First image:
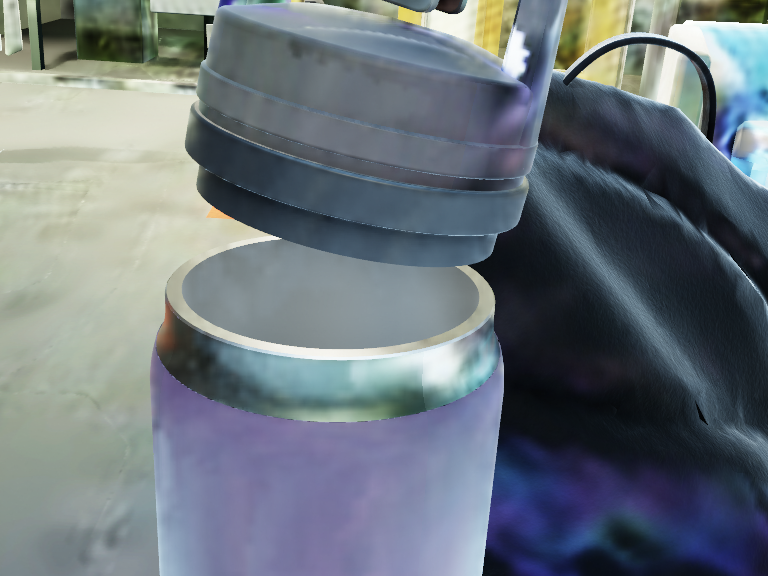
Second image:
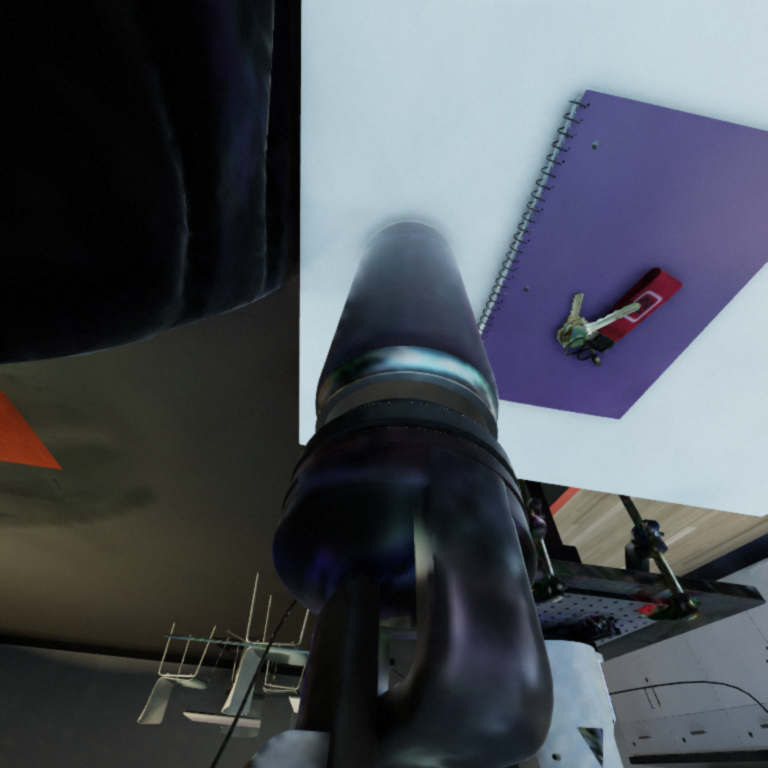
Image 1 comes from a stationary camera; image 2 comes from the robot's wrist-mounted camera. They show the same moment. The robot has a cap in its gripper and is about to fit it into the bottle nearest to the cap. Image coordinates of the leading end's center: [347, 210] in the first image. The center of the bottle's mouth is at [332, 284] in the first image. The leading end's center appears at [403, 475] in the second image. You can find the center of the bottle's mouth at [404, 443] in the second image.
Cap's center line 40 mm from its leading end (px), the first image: [386, 36]
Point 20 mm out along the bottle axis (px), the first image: [335, 204]
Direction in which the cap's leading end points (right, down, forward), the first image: [-0.23, 0.92, 0.32]
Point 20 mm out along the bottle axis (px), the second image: [404, 484]
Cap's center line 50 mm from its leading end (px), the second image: [399, 625]
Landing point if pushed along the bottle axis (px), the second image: [403, 438]
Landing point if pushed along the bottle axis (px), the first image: [344, 283]
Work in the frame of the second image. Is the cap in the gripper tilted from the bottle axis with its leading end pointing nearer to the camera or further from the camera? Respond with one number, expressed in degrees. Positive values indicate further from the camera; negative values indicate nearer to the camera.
10
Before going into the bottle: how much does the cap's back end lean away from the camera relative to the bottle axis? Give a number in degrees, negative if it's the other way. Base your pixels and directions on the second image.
-10
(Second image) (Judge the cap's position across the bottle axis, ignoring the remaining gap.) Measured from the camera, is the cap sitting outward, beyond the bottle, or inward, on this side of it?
Inward
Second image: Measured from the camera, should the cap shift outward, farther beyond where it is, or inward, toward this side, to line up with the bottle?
Outward
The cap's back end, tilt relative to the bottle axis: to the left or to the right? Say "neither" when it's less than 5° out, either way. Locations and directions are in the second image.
neither
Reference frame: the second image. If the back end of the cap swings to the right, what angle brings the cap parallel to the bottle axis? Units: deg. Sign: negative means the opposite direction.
0
